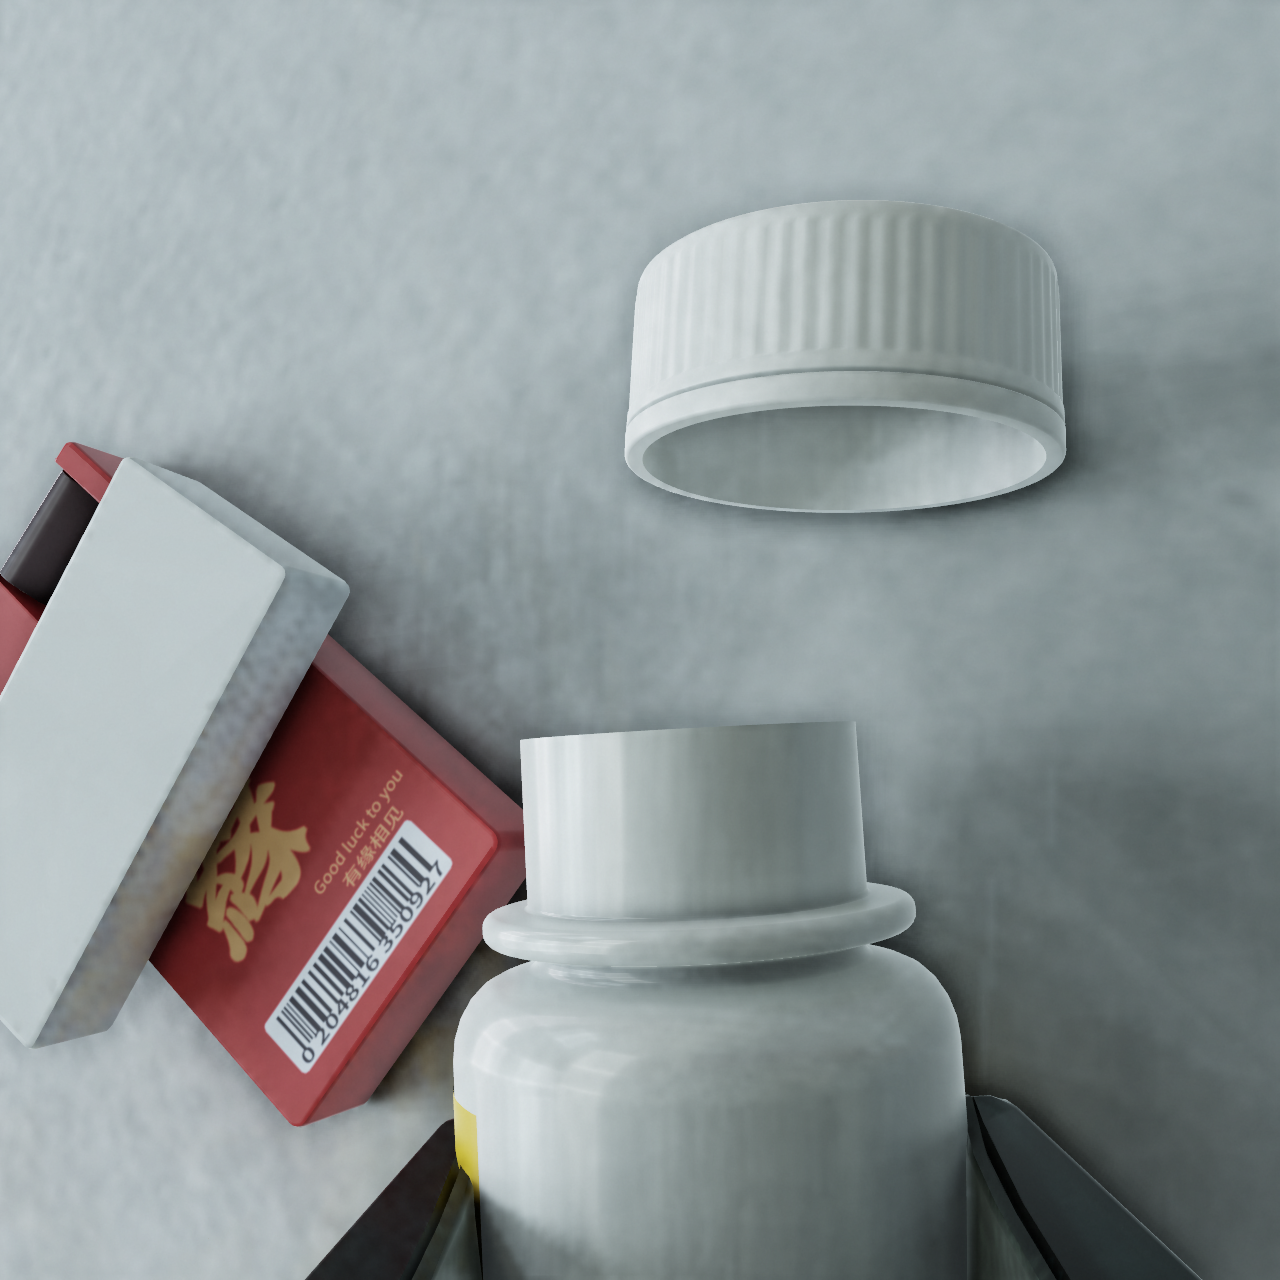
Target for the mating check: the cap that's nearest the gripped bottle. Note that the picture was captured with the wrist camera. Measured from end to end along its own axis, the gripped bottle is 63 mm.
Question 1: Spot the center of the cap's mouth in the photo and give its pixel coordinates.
[839, 465]
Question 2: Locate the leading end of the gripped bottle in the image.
[687, 731]
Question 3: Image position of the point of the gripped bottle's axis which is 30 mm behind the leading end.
[710, 1146]
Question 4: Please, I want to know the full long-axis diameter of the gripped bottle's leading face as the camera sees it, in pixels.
335 px
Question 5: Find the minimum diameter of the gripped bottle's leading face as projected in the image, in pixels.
6 px
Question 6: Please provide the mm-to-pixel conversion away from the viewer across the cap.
3.5
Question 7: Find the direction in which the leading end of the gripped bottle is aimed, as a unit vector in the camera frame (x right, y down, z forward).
[-0.05, -0.99, 0.09]
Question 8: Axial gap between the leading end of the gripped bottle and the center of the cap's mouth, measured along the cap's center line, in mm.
20.4 mm
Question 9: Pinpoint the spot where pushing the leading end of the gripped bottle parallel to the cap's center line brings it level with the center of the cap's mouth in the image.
[695, 464]
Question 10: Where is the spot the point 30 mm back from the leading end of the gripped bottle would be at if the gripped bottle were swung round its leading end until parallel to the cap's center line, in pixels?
[674, 1150]
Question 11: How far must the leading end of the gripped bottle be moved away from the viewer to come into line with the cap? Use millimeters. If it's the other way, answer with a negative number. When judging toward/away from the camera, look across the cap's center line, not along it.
-0.1
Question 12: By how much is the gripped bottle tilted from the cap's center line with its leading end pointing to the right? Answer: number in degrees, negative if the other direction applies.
-5
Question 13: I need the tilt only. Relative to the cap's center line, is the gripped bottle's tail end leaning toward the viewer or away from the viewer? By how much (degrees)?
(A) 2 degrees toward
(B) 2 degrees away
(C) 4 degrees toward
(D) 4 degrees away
B
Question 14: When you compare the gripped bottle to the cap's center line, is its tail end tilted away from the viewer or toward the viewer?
away
